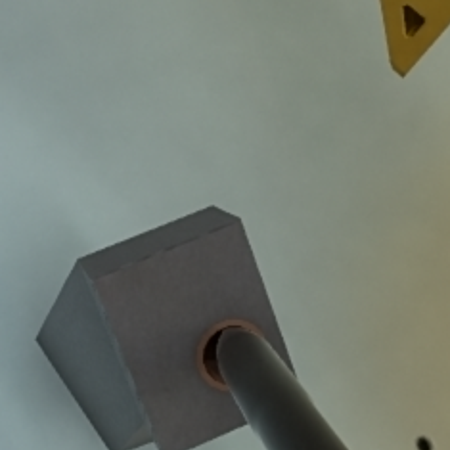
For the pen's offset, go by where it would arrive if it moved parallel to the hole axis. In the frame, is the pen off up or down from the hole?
up
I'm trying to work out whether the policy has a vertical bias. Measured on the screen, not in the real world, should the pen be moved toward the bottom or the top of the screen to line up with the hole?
Bottom
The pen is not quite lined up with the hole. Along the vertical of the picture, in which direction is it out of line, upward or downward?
Upward
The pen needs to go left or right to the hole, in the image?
Right
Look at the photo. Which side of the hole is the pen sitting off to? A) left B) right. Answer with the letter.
A
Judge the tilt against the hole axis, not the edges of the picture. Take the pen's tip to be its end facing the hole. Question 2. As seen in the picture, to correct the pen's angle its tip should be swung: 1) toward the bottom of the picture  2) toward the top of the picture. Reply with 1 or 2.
1
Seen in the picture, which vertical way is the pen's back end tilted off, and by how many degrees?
Down, 3°
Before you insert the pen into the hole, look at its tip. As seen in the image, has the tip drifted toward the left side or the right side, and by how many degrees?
The right side, 3 degrees
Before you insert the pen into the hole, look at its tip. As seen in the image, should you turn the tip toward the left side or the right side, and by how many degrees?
The left side, 3 degrees
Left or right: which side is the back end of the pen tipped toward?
Left
